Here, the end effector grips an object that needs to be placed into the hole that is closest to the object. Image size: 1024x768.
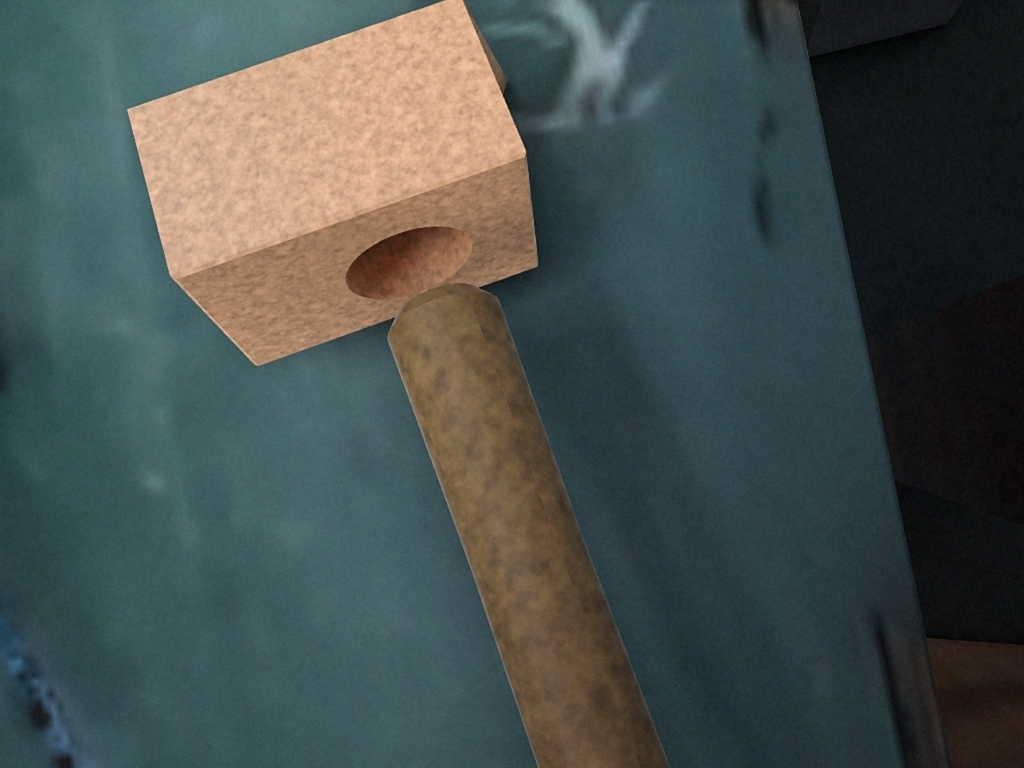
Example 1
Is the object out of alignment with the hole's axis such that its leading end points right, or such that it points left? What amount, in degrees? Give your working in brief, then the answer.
Leading end at x=438, y=305
50 mm back along its center line: x=545, y=600
If it were straight, that would be at x=544, y=600
The difference has a component of 1.7 px right
At about 6.85 px/mm, that's 1.7 / 6.85 = 0.2 mm
Its back end leans asin(0.2 / 50) = 0° that way
=> 0 deg
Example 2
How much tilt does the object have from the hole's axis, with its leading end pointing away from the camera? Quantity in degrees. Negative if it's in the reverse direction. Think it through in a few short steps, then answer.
Leading end at x=438, y=305
50 mm back along its center line: x=545, y=600
If it were straight, that would be at x=544, y=600
The difference has a component of 0.8 px away from the camera
At about 0.81 px/mm, that's 0.8 / 0.81 = 1.0 mm
Its back end leans asin(1.0 / 50) = 1° that way, so its leading end points towards the camera
=> -1
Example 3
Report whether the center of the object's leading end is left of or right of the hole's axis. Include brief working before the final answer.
Leading end at x=438, y=305, hole at x=409, y=264
Gap along the axis ≈ 8.9 mm
Pushed straight in, it lands at x=421, y=259
Its miss has a component of 12.7 px right
Scale that way ≈ 6.05 px/mm
Offset = 12.7 / 6.05 = 2.1 mm
=> Right
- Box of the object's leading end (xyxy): [389, 279, 485, 330]
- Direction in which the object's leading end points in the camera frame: [-0.34, -0.89, 0.31]
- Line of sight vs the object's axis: 66 deg
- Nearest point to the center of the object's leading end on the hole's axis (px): x=426, y=310
